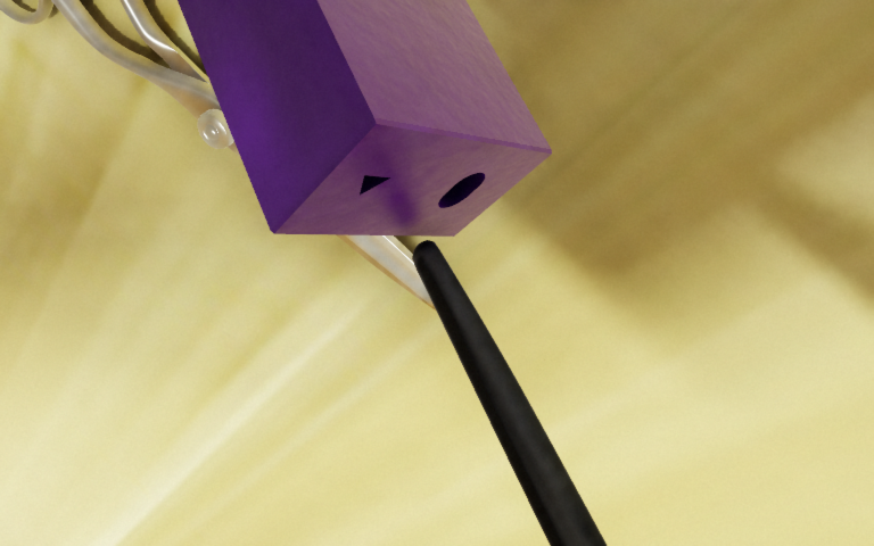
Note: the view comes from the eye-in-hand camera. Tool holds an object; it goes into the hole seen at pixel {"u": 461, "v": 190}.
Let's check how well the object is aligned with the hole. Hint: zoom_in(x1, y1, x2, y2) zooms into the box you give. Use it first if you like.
zoom_in(310, 170, 650, 510)
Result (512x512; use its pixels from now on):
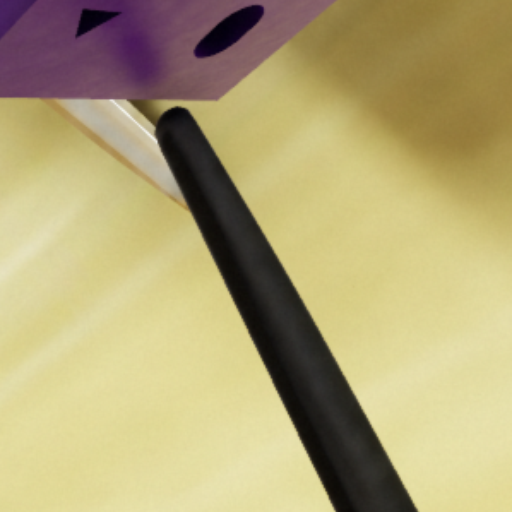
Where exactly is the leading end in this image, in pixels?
(166,113)
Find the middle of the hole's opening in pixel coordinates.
(228,32)
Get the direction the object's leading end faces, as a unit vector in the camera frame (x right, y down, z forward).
[-0.44, -0.82, 0.37]
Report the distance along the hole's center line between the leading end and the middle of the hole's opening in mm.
2 mm
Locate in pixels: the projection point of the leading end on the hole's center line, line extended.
(237,49)
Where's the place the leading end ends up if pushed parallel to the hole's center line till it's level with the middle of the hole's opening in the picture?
(158,96)
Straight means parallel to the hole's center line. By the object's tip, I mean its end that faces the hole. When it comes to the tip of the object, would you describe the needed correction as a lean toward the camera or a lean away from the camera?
Toward
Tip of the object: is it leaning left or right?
Left.
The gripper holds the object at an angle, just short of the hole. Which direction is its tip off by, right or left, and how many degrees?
Left, 2 degrees
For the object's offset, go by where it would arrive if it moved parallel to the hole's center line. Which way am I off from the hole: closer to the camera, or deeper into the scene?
Deeper into the scene.
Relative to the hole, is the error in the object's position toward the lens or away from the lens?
Away from the lens
